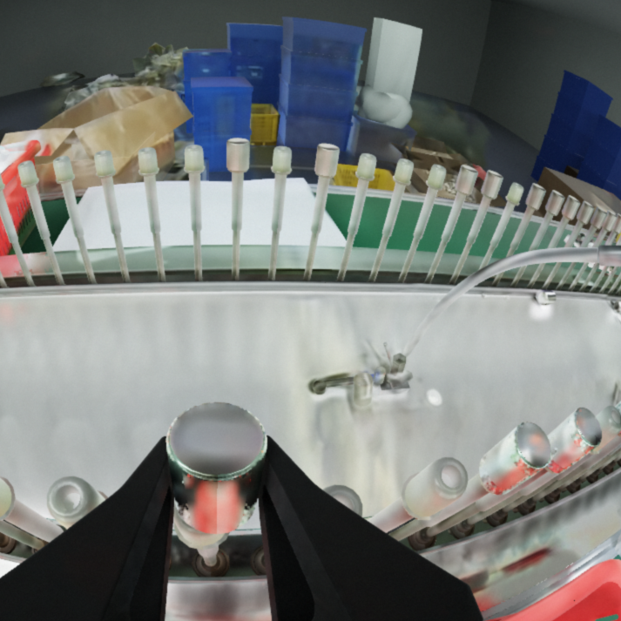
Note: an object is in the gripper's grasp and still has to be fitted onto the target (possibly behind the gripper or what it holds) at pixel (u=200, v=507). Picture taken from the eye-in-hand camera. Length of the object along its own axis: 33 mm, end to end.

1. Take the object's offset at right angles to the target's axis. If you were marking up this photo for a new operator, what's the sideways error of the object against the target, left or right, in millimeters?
Right, 5.7 mm
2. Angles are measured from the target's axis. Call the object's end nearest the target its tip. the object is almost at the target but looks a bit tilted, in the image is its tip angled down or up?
its tip is angled down.
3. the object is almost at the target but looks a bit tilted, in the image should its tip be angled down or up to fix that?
its tip should be angled up.
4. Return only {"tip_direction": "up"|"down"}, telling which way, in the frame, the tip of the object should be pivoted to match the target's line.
{"tip_direction": "up"}
